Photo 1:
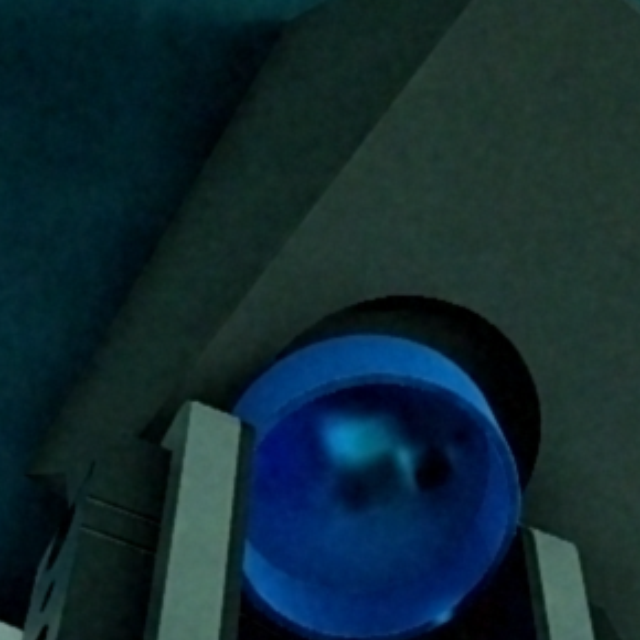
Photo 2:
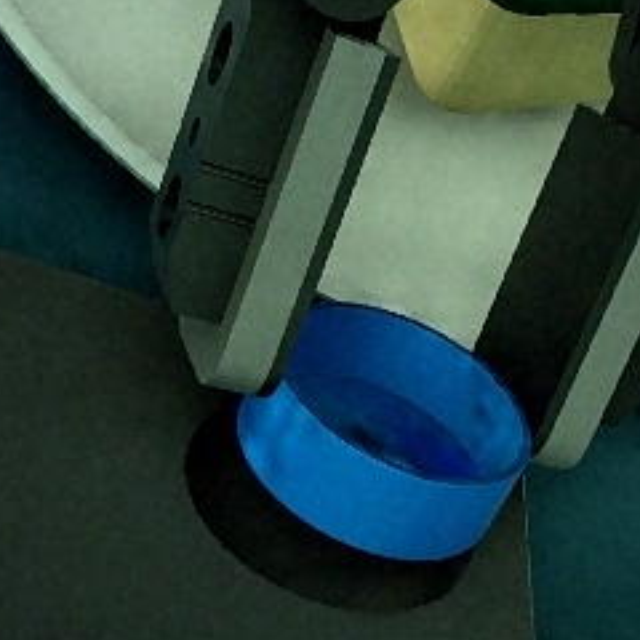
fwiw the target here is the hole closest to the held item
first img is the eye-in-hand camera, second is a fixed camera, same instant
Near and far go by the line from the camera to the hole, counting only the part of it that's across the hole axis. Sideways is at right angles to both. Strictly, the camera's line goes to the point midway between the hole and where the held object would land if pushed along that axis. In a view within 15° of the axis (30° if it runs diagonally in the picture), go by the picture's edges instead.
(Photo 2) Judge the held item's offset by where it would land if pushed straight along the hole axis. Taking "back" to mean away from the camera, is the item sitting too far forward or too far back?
too far back

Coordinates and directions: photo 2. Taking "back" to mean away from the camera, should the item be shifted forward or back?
forward

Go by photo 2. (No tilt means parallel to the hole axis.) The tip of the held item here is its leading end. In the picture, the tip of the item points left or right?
left

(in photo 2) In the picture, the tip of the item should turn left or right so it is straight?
right

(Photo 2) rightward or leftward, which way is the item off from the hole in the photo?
rightward

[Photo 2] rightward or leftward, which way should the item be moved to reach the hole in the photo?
leftward

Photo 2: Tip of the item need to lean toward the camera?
No
